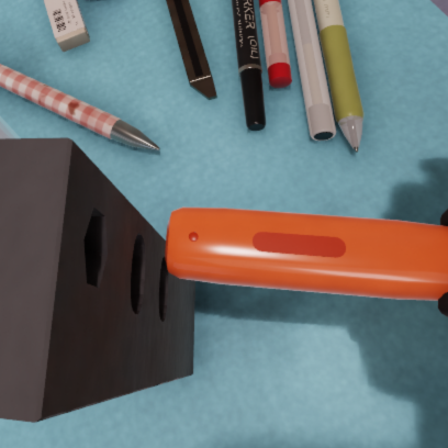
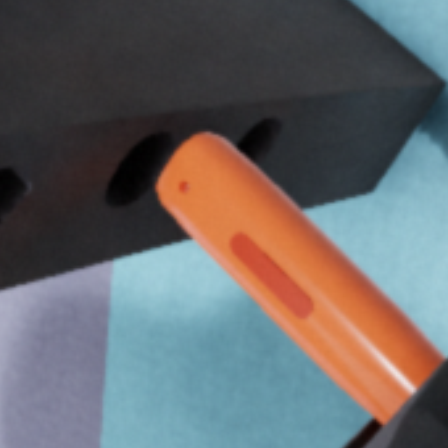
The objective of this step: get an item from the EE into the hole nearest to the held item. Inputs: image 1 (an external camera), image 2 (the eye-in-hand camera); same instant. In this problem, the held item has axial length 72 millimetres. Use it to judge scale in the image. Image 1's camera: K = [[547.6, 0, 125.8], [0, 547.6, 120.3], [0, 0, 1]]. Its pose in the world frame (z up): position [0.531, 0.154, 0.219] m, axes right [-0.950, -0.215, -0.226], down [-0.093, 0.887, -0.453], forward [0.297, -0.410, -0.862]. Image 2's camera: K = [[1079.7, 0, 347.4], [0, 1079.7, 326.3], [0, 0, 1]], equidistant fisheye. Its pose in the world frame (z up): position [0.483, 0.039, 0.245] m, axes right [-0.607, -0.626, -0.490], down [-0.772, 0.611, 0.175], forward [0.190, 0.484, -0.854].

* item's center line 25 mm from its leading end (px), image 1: (285, 250)

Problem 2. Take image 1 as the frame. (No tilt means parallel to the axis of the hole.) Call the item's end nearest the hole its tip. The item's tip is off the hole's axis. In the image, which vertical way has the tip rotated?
Up

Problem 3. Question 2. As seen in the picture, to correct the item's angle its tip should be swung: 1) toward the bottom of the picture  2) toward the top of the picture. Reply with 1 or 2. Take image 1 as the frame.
1

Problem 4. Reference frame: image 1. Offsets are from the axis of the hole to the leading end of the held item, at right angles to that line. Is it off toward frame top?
Yes

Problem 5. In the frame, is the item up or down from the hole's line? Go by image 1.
It's up from the line in the frame.

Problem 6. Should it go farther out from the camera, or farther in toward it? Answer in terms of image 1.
Farther in toward the camera, 2 mm.

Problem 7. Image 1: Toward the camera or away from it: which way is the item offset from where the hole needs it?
Away
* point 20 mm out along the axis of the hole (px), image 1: (232, 277)
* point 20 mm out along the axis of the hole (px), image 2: (213, 245)
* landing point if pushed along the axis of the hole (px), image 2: (159, 137)
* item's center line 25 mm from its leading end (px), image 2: (282, 259)
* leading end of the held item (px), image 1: (167, 241)

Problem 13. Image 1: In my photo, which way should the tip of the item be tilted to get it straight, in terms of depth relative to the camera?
Away from the camera

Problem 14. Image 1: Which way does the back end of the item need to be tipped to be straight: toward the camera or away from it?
The back end needs to be tipped toward the camera.
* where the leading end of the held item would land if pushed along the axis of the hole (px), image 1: (141, 240)
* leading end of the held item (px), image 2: (181, 159)
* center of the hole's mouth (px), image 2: (140, 170)
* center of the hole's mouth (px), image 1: (138, 273)
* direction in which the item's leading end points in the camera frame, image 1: [-0.98, -0.03, 0.20]

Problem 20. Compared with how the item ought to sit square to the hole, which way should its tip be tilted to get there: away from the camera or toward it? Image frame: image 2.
Away from the camera

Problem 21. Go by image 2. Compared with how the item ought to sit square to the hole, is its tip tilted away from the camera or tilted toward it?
Toward it
